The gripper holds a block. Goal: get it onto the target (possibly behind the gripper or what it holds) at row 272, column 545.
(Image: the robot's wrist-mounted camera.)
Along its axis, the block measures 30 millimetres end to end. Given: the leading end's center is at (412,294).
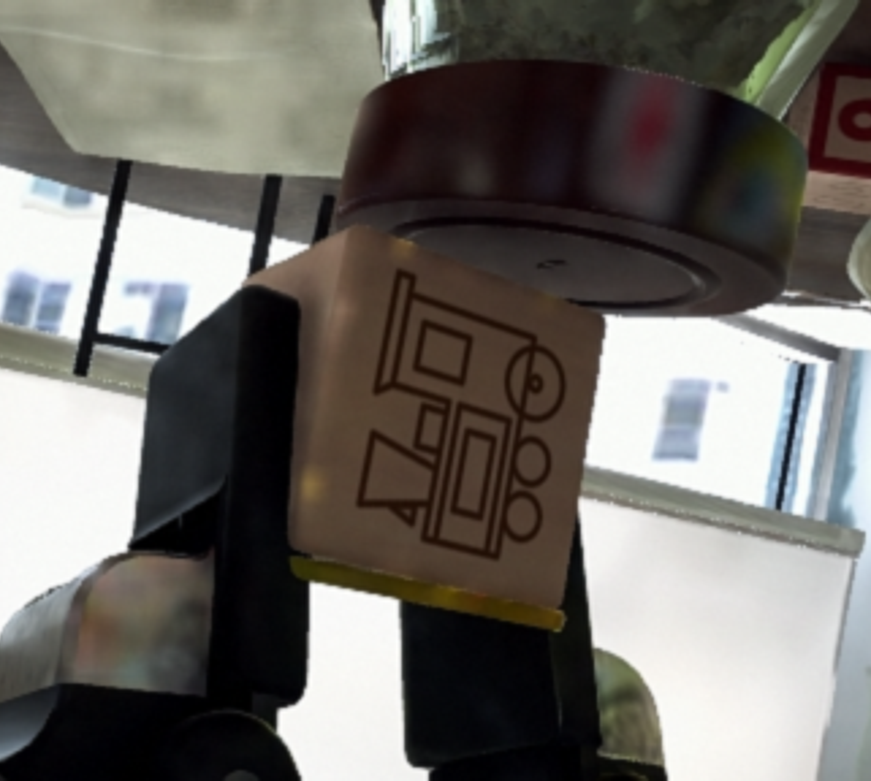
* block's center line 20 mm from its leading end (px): (372,485)
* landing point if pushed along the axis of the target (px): (422,244)
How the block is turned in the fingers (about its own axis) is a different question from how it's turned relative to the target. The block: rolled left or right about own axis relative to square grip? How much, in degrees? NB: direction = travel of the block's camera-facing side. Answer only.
10 degrees left
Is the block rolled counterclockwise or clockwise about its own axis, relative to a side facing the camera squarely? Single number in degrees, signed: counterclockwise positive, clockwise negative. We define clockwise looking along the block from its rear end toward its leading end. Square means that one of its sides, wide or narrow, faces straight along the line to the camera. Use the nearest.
-26
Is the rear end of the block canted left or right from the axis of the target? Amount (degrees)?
0 degrees
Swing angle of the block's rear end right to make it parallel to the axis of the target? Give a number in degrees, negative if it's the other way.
0
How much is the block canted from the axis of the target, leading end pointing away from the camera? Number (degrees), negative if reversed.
5
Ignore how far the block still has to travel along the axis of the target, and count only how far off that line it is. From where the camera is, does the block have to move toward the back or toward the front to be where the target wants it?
back
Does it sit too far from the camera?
No.
